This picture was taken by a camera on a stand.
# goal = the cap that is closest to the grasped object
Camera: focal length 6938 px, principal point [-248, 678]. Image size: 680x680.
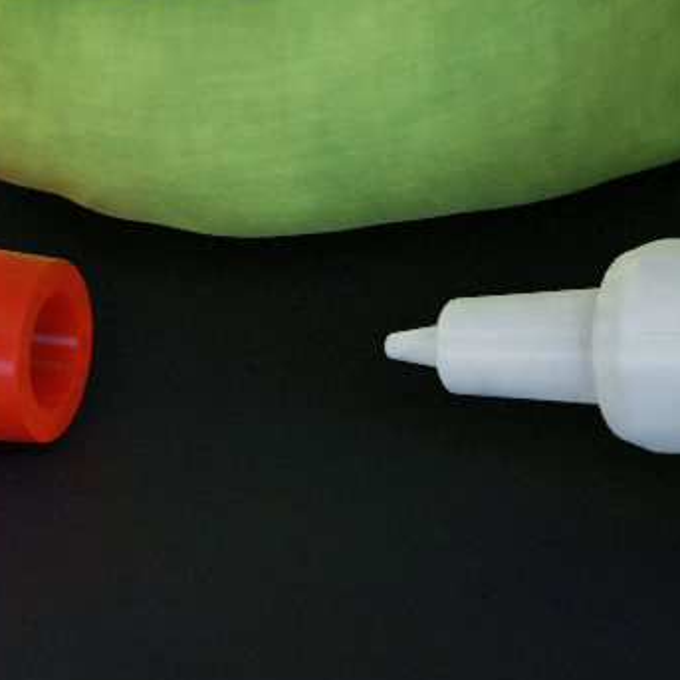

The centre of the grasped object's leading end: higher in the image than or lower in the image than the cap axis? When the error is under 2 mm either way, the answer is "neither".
Higher

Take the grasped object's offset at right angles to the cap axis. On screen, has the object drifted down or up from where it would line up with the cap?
Up

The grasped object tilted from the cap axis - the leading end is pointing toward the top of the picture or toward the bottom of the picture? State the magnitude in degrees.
5.2° down

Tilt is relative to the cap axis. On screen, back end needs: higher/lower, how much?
Lower, 5.2°

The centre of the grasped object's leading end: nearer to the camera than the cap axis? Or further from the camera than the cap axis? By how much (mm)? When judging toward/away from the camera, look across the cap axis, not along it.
0.1 mm further

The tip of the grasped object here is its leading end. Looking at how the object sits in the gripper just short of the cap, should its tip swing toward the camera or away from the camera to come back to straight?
Its tip should swing 4.3° toward the camera.
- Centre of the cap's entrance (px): [55, 351]
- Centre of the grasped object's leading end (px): [388, 346]
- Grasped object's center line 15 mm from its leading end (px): [549, 346]
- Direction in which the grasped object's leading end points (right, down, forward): [-0.86, -0.02, 0.51]
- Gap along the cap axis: 30.8 mm
